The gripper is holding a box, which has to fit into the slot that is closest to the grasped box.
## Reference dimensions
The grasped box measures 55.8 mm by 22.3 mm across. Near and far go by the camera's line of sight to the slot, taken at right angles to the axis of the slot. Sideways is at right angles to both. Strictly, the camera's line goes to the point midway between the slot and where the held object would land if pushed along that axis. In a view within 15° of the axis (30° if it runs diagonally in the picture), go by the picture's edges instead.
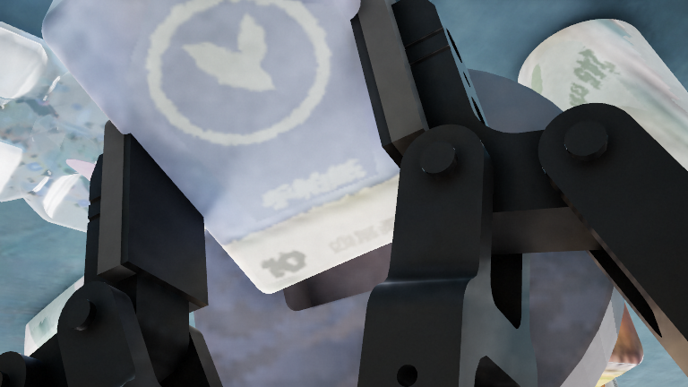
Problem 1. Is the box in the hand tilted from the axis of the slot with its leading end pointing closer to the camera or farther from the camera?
closer
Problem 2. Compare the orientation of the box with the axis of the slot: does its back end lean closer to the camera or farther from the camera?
farther
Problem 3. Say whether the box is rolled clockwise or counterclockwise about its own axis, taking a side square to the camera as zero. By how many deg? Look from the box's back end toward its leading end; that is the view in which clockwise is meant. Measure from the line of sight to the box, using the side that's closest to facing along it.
clockwise, 21 degrees
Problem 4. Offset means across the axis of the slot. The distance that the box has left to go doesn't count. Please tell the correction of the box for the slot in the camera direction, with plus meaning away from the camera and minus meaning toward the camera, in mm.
+6.7 mm
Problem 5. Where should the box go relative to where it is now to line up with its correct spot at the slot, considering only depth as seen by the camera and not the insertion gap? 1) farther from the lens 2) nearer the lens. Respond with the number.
1
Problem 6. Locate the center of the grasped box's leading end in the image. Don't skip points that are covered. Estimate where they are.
(363, 229)
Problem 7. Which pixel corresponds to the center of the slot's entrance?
(383, 237)
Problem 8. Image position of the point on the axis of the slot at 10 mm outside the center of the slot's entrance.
(370, 219)
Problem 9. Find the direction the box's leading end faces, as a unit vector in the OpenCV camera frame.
[0.48, 0.70, 0.52]
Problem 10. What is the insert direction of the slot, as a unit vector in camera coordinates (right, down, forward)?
[0.36, 0.50, 0.78]
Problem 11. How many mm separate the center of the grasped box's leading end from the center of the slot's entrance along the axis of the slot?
17.7 mm
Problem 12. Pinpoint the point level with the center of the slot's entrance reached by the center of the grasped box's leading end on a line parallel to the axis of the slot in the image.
(388, 262)
